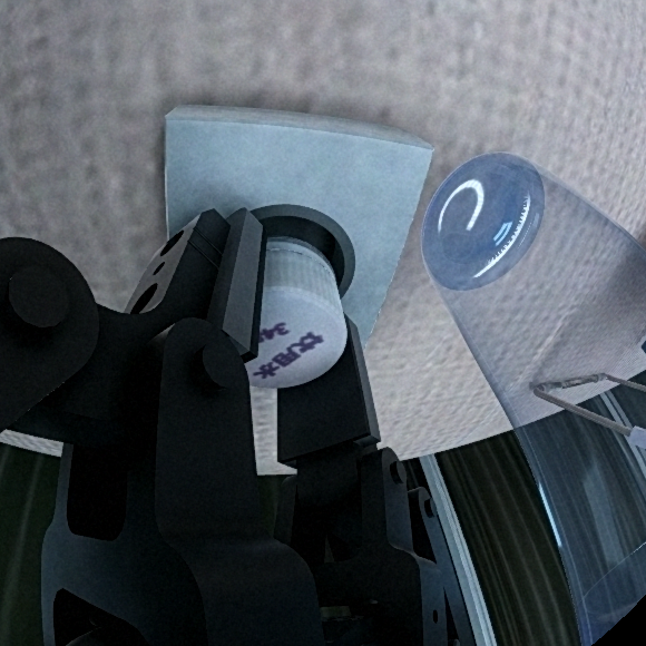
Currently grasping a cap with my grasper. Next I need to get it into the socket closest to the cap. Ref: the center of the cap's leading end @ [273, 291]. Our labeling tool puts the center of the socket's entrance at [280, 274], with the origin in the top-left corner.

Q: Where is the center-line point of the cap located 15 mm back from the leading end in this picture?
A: [275, 333]
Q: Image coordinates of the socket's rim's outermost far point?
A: [287, 320]
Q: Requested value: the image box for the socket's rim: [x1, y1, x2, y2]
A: [215, 216, 344, 321]
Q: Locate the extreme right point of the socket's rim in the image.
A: [344, 265]
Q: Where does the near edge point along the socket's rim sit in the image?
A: [273, 216]
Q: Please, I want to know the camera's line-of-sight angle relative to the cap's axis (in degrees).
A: 38°
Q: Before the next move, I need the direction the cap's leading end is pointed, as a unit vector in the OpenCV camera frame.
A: [-0.05, -0.54, 0.84]
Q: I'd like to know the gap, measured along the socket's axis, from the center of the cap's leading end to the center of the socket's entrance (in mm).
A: 3.9 mm
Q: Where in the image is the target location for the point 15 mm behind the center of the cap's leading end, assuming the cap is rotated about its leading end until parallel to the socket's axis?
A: [279, 335]
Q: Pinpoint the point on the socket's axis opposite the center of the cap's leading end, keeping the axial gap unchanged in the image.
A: [282, 284]
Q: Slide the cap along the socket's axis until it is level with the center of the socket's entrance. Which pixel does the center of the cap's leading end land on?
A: [272, 281]
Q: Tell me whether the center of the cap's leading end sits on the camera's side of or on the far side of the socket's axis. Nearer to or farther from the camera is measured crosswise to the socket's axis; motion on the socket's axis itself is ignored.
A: Far side
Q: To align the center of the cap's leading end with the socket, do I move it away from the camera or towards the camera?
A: Towards
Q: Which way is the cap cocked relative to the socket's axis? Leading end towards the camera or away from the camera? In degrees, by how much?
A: Away, 2°
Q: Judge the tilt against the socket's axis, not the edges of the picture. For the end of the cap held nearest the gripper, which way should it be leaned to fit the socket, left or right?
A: right
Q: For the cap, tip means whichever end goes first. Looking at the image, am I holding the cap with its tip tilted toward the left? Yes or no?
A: No
